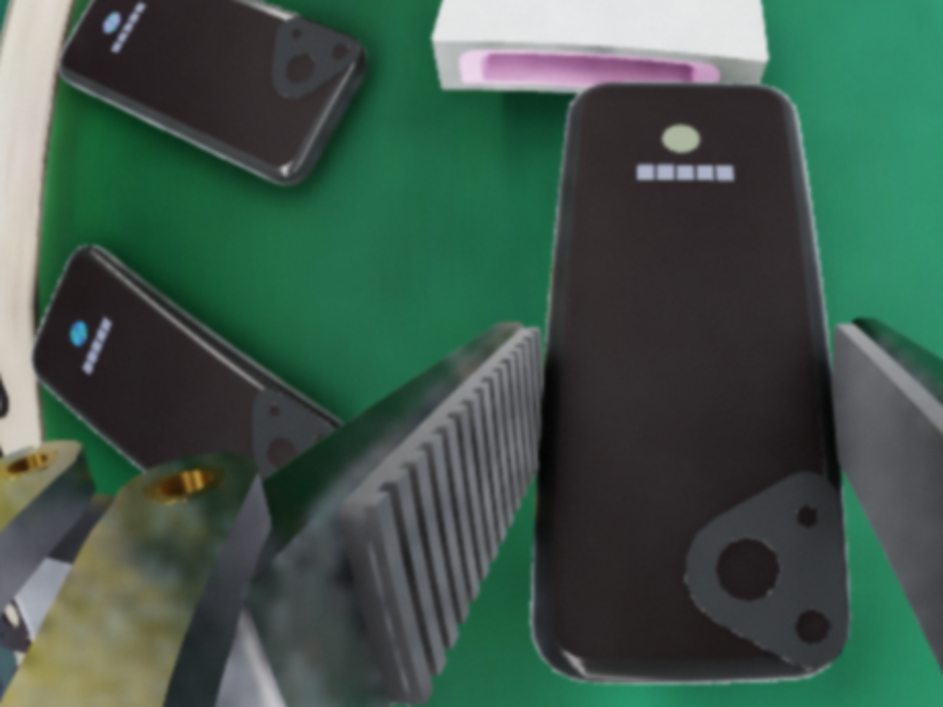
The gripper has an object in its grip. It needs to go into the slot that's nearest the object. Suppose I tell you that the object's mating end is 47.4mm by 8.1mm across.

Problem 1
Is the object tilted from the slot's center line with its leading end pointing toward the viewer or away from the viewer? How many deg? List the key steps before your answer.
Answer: Leading end at (682, 89)
50 mm back along its center line: (686, 291)
If it were straight, that would be at (685, 302)
The difference has a component of 10.1 px toward the viewer
At about 2.36 px/mm, that's 10.1 / 2.36 = 4.3 mm
Its tail end leans asin(4.3 / 50) = 5° that way, so its leading end points away from the viewer
Final answer: 5° away

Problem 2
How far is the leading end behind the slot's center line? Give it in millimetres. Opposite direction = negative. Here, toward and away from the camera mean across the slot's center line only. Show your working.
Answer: Leading end at (682, 89), slot at (589, 70)
Gap along the axis ≈ 8.2 mm
Pushed straight in, it lands at (681, 62)
Its miss has a component of 10.3 px toward the viewer
Scale that way ≈ 3.01 px/mm
Offset = 10.3 / 3.01 = 3.4 mm
Final answer: -3.4

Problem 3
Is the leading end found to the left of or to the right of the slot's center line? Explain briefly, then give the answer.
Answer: Leading end at (682, 89), slot at (589, 70)
Gap along the axis ≈ 8.2 mm
Pushed straight in, it lands at (681, 62)
Its miss has a component of 92.1 px to the right
Scale that way ≈ 4.52 px/mm
Offset = 92.1 / 4.52 = 20.4 mm
Final answer: Right

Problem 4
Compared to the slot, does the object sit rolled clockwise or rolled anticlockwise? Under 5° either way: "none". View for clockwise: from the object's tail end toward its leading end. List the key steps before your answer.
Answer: Across its leading end, its midline runs from (589, 90) to (773, 92)
Matched to the slot, that would run from (589, 82) to (771, 100)
So it's rolled about 7° anticlockwise
Final answer: Anticlockwise
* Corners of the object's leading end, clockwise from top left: (588, 78), (776, 80), (771, 104), (590, 102)
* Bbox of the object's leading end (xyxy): [588, 78, 776, 104]
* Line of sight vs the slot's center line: 47°
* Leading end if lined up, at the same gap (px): (586, 97)
